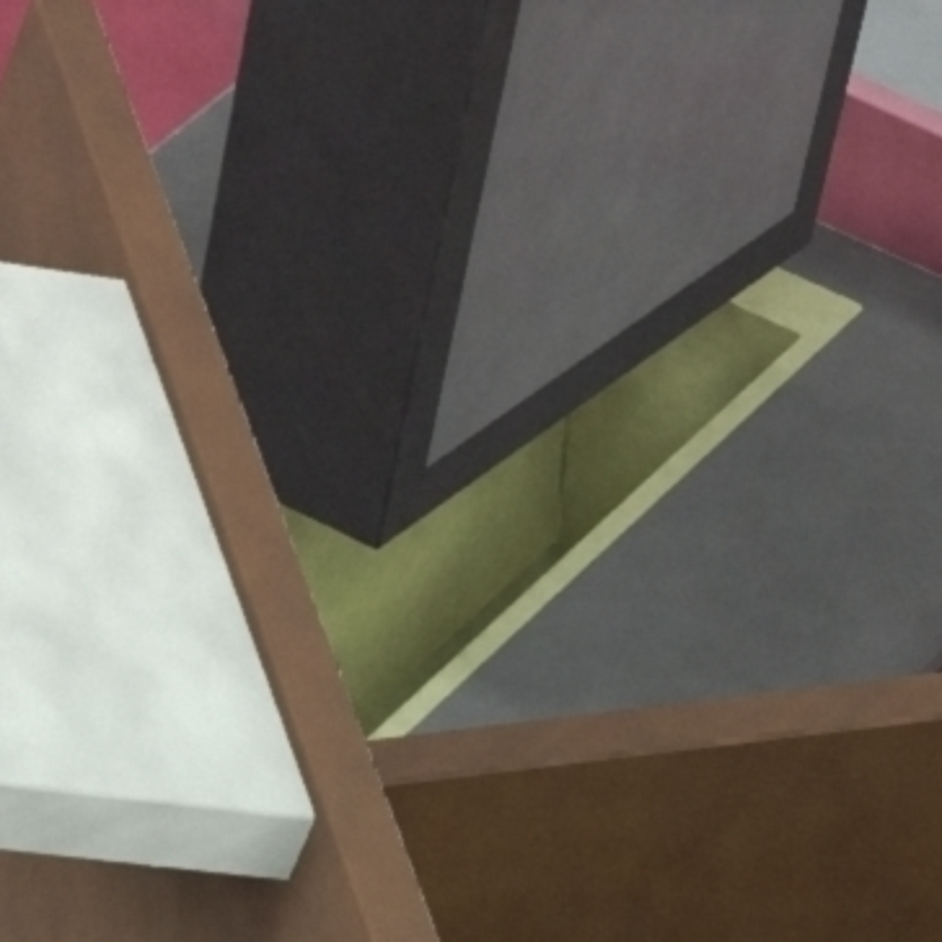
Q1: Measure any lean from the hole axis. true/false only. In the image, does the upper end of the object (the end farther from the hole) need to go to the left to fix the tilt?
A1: true

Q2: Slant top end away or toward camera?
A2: toward

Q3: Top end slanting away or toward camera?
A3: away

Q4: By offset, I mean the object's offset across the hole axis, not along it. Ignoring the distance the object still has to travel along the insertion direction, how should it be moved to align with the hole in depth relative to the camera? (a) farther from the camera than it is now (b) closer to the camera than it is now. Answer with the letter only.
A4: b

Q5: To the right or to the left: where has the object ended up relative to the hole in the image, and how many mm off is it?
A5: To the right, 2 mm

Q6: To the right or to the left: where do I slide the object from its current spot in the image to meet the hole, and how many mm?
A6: To the left, 2 mm

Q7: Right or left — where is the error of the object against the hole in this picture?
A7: Right
